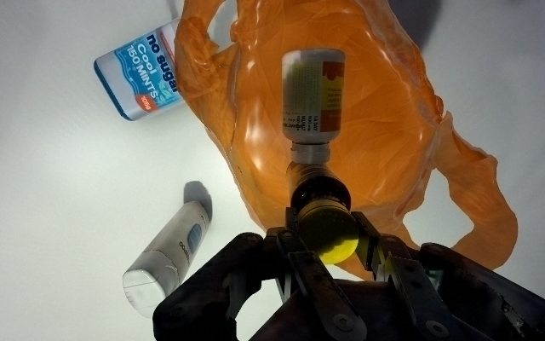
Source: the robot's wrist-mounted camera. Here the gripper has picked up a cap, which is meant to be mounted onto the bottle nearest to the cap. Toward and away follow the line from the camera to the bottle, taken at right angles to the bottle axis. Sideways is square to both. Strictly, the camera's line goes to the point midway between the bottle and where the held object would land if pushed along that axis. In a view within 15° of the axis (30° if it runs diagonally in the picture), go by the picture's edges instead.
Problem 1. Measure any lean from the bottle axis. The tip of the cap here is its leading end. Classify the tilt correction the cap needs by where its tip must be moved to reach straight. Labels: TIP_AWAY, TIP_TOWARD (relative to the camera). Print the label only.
TIP_TOWARD
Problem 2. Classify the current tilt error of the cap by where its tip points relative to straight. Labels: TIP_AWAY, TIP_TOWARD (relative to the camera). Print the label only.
TIP_AWAY
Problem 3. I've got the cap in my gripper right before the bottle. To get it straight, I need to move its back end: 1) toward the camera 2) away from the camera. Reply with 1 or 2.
2
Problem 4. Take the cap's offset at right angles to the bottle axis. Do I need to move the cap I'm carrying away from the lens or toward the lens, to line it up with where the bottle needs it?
I need to move it away from the lens.
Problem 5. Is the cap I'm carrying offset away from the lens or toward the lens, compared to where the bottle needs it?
It's offset toward the lens.
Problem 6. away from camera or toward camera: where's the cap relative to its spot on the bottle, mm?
toward camera, 2.0 mm
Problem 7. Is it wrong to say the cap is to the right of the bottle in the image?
Yes
